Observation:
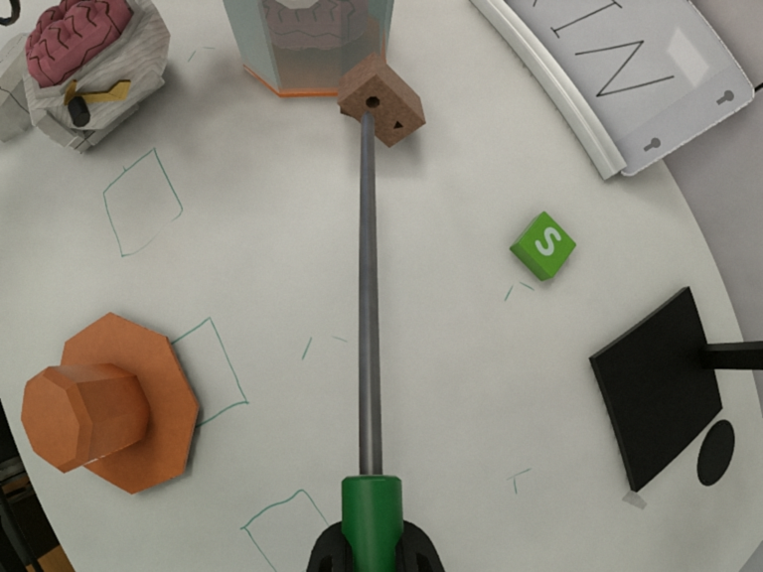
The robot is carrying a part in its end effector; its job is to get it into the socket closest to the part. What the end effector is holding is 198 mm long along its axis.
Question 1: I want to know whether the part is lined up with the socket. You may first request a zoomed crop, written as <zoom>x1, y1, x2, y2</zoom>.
<zoom>310, 70, 410, 170</zoom>
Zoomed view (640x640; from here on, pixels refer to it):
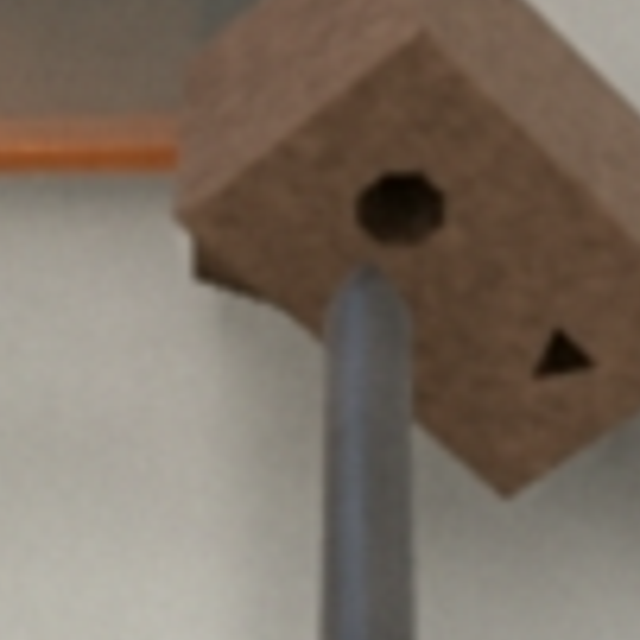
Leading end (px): (367, 272)
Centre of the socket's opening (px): (401, 209)
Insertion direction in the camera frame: [-0.04, -0.86, 0.51]
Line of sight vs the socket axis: 32 degrees
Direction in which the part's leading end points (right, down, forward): [-0.03, -0.85, 0.52]
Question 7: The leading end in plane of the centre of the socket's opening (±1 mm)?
No
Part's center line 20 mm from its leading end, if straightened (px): (372, 427)
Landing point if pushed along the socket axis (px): (364, 192)
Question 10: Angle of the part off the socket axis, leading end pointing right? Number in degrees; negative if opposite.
1
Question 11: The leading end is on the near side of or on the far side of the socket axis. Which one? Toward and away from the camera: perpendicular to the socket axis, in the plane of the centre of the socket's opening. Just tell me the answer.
Near side
